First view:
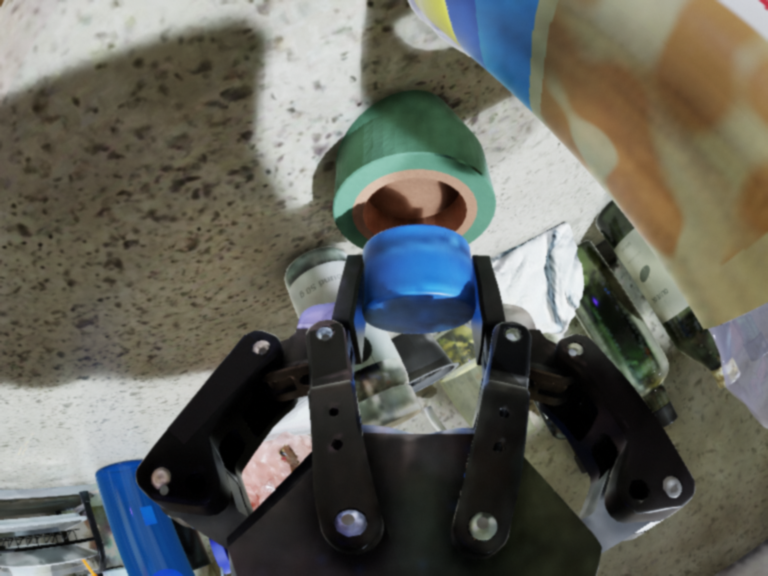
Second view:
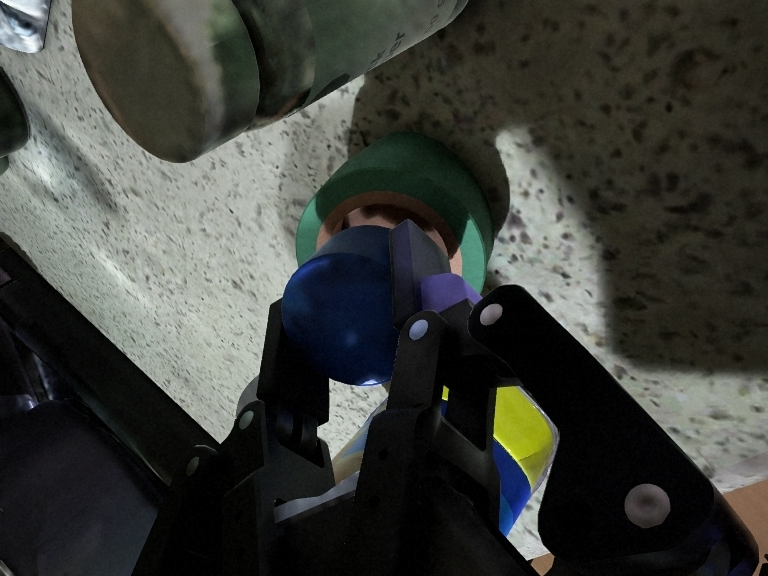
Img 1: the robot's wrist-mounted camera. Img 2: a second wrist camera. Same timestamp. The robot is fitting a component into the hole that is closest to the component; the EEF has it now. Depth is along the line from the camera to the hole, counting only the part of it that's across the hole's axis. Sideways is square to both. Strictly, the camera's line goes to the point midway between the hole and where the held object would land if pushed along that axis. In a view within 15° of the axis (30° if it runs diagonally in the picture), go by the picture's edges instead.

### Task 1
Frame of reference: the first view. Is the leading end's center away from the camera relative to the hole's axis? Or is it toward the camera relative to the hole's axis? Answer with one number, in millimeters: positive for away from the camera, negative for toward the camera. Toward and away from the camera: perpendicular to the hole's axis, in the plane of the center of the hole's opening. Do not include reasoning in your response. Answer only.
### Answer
0
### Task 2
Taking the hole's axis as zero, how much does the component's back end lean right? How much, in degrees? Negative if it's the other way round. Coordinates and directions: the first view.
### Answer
-1
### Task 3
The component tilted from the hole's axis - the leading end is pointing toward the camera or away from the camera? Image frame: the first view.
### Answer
Toward
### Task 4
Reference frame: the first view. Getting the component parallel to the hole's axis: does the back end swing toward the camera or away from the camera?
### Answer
Toward
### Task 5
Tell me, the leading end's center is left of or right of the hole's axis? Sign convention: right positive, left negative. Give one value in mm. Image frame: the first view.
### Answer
-1
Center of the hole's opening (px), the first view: (415, 215)
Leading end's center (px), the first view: (416, 252)
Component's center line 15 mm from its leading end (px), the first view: (417, 287)
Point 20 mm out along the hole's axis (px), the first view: (417, 255)
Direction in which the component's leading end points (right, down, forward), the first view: [0.00, -0.91, 0.41]
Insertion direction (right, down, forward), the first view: [-0.01, -0.87, 0.49]
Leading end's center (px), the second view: (375, 286)
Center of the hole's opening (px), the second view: (387, 262)
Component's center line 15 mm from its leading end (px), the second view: (361, 306)
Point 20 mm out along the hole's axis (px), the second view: (373, 290)
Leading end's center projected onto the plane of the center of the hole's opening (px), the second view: (388, 260)
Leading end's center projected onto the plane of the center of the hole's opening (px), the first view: (413, 215)
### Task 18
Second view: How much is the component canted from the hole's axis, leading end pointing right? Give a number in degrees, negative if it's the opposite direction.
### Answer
+4
